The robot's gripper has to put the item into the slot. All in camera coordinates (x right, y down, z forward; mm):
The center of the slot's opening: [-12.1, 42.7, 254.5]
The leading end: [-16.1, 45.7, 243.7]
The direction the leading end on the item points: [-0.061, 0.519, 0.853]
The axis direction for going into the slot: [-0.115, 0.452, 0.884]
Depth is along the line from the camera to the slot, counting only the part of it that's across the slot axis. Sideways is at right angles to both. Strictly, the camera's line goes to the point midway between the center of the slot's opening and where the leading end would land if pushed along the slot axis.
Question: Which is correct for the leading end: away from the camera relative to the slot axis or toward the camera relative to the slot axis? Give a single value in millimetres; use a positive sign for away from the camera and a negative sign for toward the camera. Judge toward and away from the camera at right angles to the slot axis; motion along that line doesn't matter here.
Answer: -8.3

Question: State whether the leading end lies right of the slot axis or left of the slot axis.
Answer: Left

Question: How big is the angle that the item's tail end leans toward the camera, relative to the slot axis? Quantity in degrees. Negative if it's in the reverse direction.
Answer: -4

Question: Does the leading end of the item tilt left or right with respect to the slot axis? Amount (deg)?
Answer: Right, 4°
